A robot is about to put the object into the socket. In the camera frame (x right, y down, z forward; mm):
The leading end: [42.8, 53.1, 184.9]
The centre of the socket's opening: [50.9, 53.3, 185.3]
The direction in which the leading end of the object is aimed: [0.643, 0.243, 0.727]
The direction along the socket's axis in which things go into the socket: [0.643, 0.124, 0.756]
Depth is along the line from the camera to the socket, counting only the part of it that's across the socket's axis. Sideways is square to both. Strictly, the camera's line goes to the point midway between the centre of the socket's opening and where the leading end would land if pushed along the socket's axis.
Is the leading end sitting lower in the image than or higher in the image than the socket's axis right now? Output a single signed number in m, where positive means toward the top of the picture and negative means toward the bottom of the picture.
+0.0016
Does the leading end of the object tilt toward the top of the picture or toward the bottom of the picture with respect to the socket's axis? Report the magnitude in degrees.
6.9° down
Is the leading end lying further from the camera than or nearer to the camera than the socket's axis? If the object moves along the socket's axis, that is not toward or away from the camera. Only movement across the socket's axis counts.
Further
